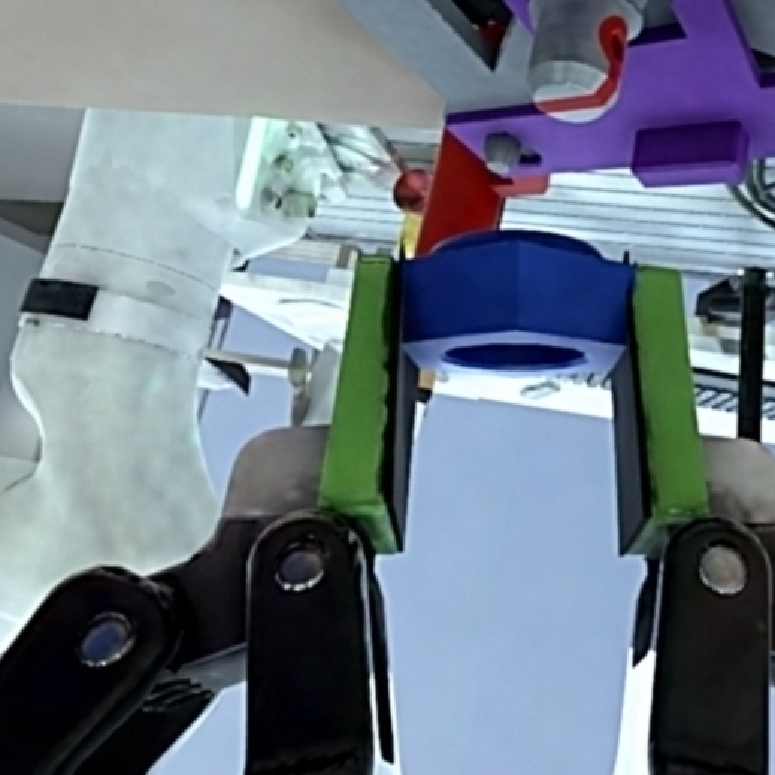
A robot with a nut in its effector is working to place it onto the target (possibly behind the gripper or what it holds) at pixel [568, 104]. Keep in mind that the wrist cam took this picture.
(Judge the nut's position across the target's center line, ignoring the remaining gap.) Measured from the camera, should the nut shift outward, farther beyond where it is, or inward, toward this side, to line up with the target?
Outward
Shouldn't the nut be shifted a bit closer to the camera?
No
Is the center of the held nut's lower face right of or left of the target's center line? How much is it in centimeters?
left, 0.35 cm
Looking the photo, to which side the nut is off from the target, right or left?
Left
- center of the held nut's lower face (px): x=516, y=257
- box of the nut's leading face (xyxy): [425, 225, 606, 282]
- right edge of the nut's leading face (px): x=605, y=259
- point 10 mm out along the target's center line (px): x=558, y=157
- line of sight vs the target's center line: 60 degrees
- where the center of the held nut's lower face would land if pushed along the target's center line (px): x=549, y=91
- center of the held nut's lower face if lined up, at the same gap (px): x=537, y=267
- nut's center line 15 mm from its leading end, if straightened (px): x=498, y=350
